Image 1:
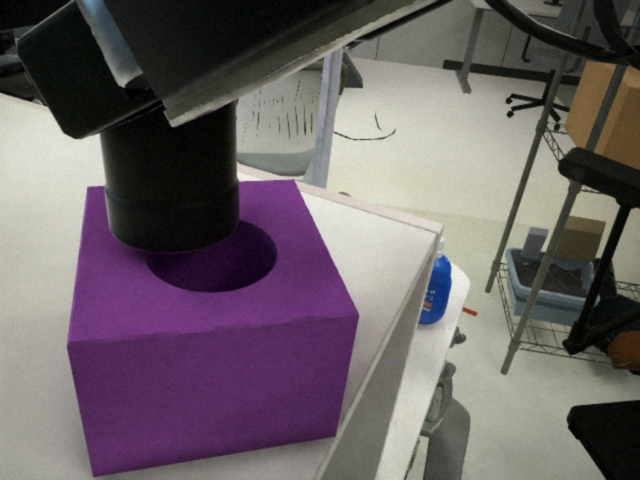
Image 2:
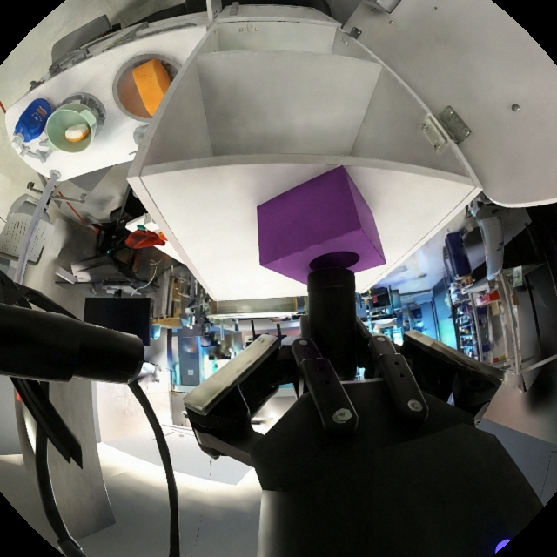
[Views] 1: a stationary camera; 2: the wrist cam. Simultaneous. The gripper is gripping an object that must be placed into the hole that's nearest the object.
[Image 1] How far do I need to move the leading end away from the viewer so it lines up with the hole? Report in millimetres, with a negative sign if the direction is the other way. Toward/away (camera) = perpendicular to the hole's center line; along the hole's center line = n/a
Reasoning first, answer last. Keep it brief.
Image 1: leading end at (176, 226), hole at (212, 250)
Image 2: leading end at (330, 273), hole at (334, 262)
Let g be the gap along the axis, d the offset away from image 1's camera, and s the offset to the right in image 1
s ≈ -8.8 mm
In image 1 it looks 6.1 mm out along the axis: 0.82 g + 0.58 d + 0.02 s = 6.1
In image 2 it looks -3.8 mm across the axis (right is positive): -0.96 d - 0.26 s = -3.8
Solving: g = 3.2 mm, d = 6.3 mm
So: -6.3
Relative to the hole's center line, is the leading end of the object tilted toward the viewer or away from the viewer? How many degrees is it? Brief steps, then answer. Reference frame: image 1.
If it were straight, the object would be seen about 57° from end-on
It's seen about 64° from end-on
Its tail end leans 64 - 57 = 7° away from the viewer, so its leading end points toward the viewer
So: Toward, 7°
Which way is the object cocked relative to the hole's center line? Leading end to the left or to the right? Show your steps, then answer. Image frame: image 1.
Leading end at (176, 226)
20 mm back along its center line: (171, 151)
If it were straight, that would be at (173, 155)
The difference has a component of 2.5 px to the left
At about 4.38 px/mm, that's 2.5 / 4.38 = 0.6 mm
Its tail end leans asin(0.6 / 20) = 2° that way, so its leading end points to the right
So: Right
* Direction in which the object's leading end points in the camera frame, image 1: [-0.05, 0.89, 0.45]
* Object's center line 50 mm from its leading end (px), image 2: (332, 349)
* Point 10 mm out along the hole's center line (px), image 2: (337, 277)
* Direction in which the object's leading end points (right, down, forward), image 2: [0.01, -0.97, 0.25]
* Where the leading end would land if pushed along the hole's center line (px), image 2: (330, 268)
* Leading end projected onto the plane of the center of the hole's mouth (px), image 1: (177, 237)
